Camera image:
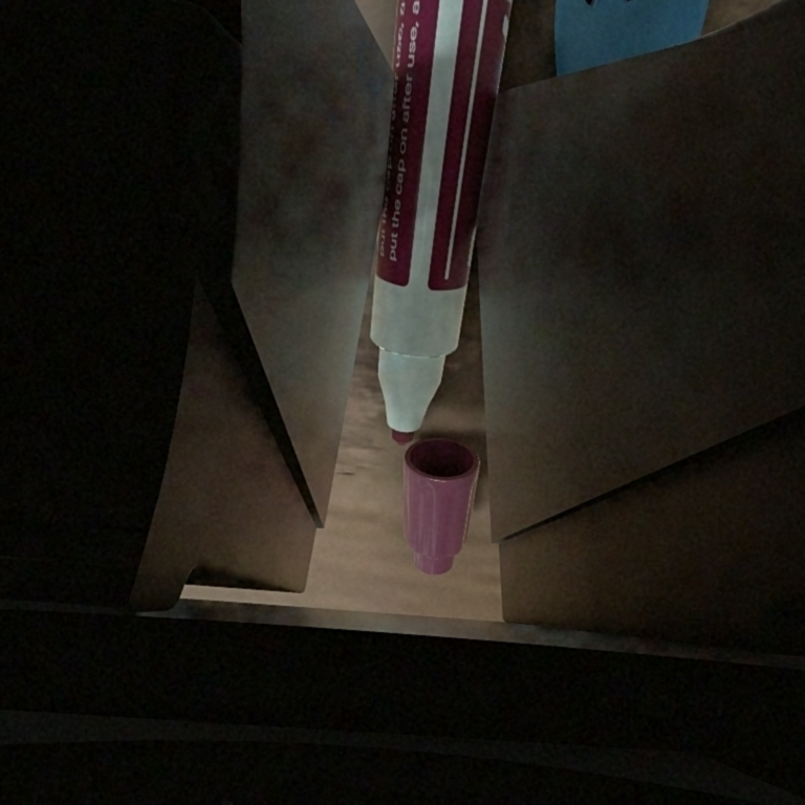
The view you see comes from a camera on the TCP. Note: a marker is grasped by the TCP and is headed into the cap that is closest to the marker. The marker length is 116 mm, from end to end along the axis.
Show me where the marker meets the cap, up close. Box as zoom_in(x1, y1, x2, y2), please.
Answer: zoom_in(330, 280, 580, 530)
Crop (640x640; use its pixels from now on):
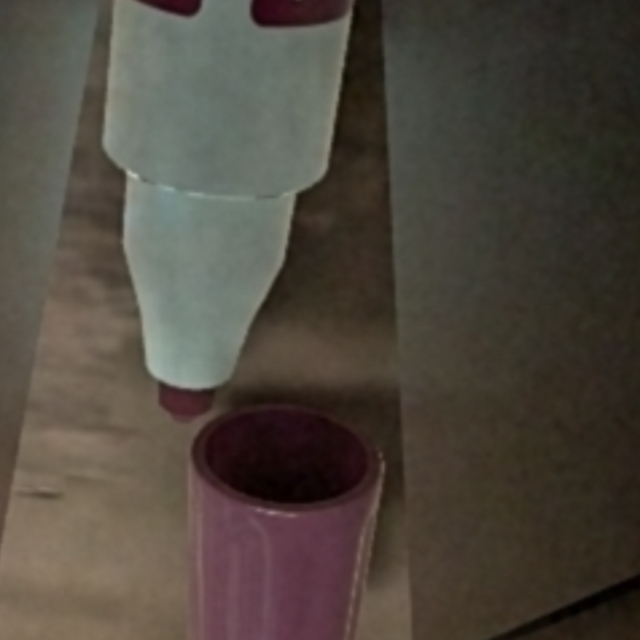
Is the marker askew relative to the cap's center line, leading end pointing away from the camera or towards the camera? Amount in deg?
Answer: 0 degrees
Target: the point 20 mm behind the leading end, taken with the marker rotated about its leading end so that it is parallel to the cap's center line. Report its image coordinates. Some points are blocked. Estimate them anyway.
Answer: (191, 201)
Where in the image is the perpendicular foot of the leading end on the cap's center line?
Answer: (289, 421)
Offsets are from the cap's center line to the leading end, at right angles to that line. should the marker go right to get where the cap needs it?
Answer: yes
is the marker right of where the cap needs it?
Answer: no
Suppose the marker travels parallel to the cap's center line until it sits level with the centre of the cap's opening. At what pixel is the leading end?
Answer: (182, 449)
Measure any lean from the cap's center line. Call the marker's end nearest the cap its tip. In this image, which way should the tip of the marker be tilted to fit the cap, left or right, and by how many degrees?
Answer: Right, 4 degrees
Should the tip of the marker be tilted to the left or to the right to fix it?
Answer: The tip should be tilted to the right.
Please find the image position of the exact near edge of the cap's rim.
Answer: (286, 503)
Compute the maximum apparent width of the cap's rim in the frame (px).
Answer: 166
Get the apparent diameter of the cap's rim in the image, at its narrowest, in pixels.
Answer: 93
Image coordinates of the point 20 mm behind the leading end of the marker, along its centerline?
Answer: (209, 202)
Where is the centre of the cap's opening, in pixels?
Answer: (286, 454)
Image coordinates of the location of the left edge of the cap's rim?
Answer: (203, 449)
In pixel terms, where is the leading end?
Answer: (183, 415)
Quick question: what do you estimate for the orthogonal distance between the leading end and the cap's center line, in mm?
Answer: 9
